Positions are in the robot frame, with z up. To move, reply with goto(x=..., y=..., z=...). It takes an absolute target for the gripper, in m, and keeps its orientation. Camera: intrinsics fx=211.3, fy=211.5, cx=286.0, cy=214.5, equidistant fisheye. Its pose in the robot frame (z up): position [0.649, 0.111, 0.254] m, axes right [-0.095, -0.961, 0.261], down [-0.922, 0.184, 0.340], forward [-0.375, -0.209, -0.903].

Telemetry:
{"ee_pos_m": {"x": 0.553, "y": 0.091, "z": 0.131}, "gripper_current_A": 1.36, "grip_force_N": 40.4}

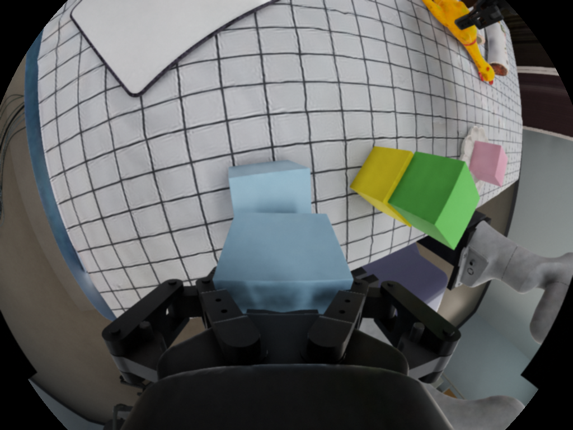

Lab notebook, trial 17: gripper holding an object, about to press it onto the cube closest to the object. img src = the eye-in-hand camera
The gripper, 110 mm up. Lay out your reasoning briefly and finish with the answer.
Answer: Now at {"x": 0.553, "y": 0.091, "z": 0.131}
Move by {"x": 0.000, "y": 0.000, "z": 0.110}
x: 0.553 + 0.000 = 0.553
y: 0.091 + 0.000 = 0.091
z: 0.131 + 0.110 = 0.241
Final answer: goto(x=0.553, y=0.091, z=0.241)
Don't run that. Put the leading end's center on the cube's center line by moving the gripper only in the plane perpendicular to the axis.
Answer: goto(x=0.578, y=0.088, z=0.131)
